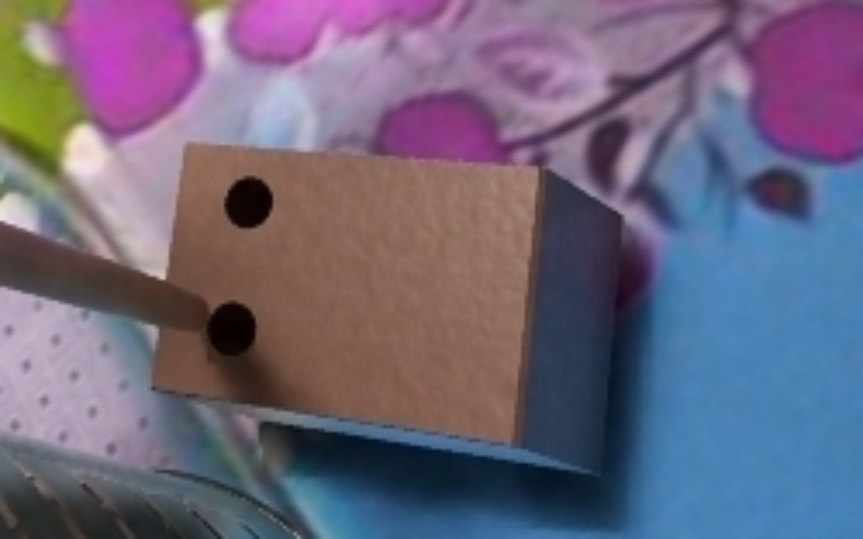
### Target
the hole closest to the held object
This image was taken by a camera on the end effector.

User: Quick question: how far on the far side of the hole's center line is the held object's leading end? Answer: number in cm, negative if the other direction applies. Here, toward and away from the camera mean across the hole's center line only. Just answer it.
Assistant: +0.3

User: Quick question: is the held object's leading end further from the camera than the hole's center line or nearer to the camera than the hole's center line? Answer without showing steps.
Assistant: further

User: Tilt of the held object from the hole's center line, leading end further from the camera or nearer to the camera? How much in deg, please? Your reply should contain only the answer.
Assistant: further, 11.2°

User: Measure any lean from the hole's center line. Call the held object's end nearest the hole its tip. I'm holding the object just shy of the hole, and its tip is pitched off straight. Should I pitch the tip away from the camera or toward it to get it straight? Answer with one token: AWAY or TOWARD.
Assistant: TOWARD
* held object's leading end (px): (196, 314)
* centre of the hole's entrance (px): (231, 328)
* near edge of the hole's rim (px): (255, 337)
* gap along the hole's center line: 0.4 cm
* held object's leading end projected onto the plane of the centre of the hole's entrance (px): (209, 319)
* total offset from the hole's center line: 0.3 cm
